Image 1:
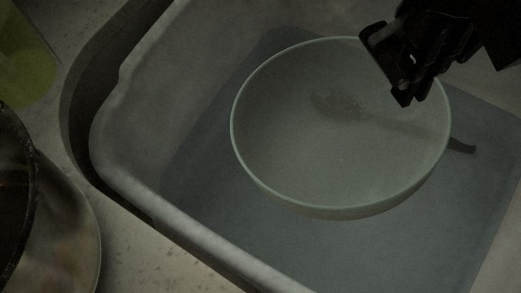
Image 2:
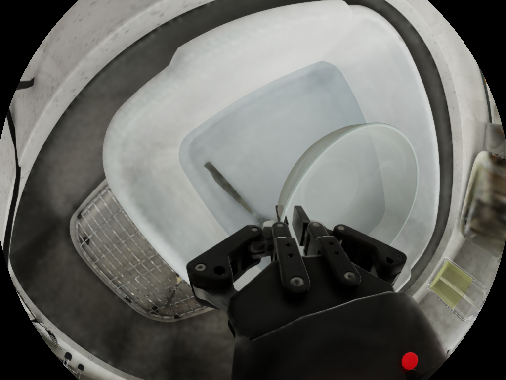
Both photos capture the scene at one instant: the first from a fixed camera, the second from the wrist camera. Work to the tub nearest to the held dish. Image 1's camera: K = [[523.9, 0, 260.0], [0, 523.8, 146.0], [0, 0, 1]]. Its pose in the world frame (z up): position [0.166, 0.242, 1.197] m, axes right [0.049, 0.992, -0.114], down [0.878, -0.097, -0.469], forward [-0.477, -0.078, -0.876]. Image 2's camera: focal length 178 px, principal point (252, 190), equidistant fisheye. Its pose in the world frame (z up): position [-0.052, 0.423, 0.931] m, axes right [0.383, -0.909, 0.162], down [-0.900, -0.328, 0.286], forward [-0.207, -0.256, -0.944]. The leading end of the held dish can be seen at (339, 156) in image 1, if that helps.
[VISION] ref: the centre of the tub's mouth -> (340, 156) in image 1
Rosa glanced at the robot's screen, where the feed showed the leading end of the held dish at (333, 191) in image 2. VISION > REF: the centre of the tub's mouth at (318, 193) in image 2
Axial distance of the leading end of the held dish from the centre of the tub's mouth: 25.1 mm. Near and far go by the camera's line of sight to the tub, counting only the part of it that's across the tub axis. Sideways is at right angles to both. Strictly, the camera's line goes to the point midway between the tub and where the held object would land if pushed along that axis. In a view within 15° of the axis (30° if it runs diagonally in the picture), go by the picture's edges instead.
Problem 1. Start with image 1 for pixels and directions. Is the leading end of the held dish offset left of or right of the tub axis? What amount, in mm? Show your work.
Leading end at (339, 156), tub at (340, 156)
Gap along the axis ≈ 25.1 mm
Pushed straight in, it lands at (338, 168)
Its miss has a component of 0.8 px left
Scale that way ≈ 1.02 px/mm
Offset = 0.8 / 1.02 = 0.8 mm
Answer: left, 0.8 mm

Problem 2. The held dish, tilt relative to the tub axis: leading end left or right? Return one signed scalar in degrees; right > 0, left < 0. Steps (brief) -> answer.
Leading end at (339, 156)
50 mm back along its center line: (337, 124)
If it were straight, that would be at (340, 130)
The difference has a component of 3.2 px left
At about 1.17 px/mm, that's 3.2 / 1.17 = 2.7 mm
Its rear end leans asin(2.7 / 50) = 3° that way, so its leading end points right
Answer: 3

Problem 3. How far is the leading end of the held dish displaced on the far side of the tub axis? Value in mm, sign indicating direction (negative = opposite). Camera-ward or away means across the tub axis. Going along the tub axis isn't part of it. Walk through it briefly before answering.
Image 1: leading end at (339, 156), tub at (340, 156)
Image 2: leading end at (333, 191), tub at (318, 193)
Let g be the gap along the axis, d the offset away from image 1's camera, and s the offset to the right in image 1
s ≈ -0.8 mm
In image 1 it looks 0.1 mm out along the axis: 0.45 g + 0.89 d = 0.1
In image 2 it looks 15.4 mm out along the axis: 0.58 g - 0.02 d - 0.82 s = 15.4
Solving: g = 25.0 mm, d = -12.5 mm
Answer: -12.5

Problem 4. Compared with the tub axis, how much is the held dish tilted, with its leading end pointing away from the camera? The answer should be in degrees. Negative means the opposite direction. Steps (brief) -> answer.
If it were straight, the held dish would be seen about 27° from end-on
It's seen about 34° from end-on
Its rear end leans 34 - 27 = 7° away from the camera, so its leading end points towards the camera
Answer: -7
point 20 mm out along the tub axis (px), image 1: (340, 147)
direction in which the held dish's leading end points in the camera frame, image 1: [0.15, 0.57, 0.80]
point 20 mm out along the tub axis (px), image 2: (325, 198)
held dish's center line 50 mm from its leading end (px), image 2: (356, 211)
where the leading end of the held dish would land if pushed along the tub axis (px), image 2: (323, 186)
